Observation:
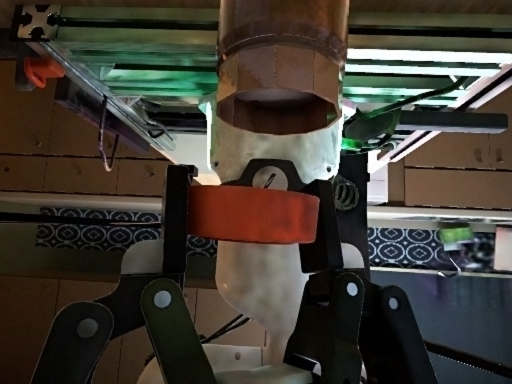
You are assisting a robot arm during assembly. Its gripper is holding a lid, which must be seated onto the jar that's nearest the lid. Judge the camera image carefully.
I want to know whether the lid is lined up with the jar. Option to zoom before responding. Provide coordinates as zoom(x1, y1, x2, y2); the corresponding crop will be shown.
zoom(110, 50, 370, 310)
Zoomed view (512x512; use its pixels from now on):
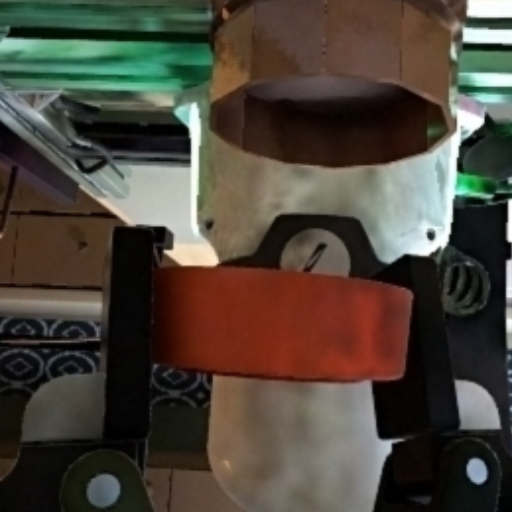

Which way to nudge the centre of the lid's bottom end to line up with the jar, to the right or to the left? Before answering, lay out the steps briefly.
Leading end at (274, 284), jar at (329, 130)
Gap along the axis ≈ 31.5 mm
Pushed straight on, it lands at (283, 140)
Its miss has a component of 45.8 px to the left
Scale that way ≈ 4.76 px/mm
Offset = 45.8 / 4.76 = 9.6 mm
=> right

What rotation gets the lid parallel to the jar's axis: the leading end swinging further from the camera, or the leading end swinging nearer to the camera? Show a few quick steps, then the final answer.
If it were straight, the lid would be seen about 83° from end-on
It's seen about 85° from end-on
Its tail end leans 85 - 83 = 2° further from the camera, so its leading end points nearer to the camera
=> further

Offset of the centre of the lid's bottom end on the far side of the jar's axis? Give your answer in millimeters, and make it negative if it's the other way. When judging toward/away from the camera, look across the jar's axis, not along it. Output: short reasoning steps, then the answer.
Leading end at (274, 284), jar at (329, 130)
Gap along the axis ≈ 31.5 mm
Pushed straight on, it lands at (283, 140)
Its miss has a component of 12.5 px further from the camera
Scale that way ≈ 1.76 px/mm
Offset = 12.5 / 1.76 = 7.1 mm
=> 7.1
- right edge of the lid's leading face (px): (410, 294)
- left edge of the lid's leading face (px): (140, 275)
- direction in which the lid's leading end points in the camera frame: [0.07, -0.99, 0.10]
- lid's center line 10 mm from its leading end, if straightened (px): (272, 332)
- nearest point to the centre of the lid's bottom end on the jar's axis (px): (322, 283)
